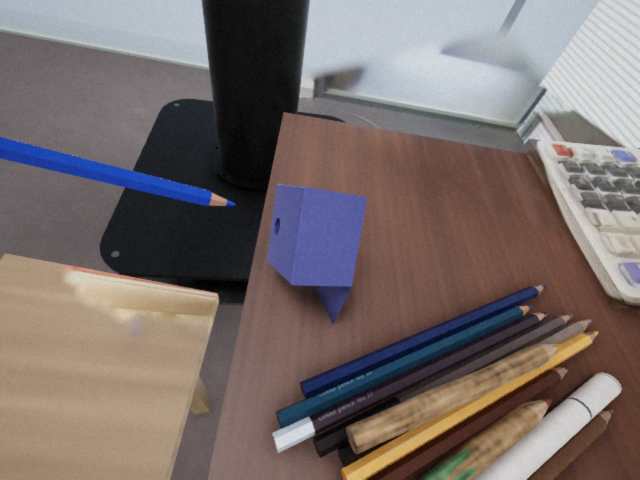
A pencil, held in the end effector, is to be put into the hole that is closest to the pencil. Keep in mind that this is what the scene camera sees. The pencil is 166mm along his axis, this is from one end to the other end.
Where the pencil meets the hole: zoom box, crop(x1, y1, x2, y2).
crop(160, 140, 300, 280)
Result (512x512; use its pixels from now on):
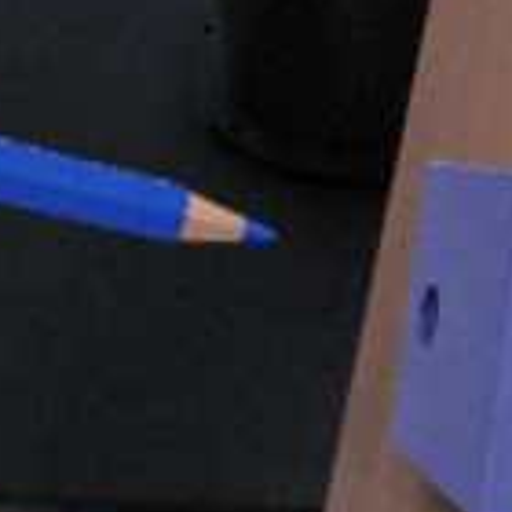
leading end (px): [273, 237]
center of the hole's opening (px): [428, 315]
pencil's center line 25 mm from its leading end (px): [52, 183]
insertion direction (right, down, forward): [0.90, 0.08, 0.43]
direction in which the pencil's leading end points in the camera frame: [0.84, 0.18, 0.52]
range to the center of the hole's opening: 14.5 cm
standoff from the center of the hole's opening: 18.3 mm
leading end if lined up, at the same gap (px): [277, 299]
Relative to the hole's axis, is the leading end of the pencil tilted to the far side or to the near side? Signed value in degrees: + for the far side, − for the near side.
+5.8
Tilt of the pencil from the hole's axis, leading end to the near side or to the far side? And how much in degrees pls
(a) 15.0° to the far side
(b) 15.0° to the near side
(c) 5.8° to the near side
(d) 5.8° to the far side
d
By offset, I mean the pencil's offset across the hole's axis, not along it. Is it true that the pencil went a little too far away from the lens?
Yes
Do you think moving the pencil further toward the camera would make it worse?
No
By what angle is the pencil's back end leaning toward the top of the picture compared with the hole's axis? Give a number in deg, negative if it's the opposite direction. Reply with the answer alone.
+6.4
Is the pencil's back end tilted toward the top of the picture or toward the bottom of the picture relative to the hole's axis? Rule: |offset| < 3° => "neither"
up
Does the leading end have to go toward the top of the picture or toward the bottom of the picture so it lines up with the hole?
down
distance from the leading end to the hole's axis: 9.9 mm
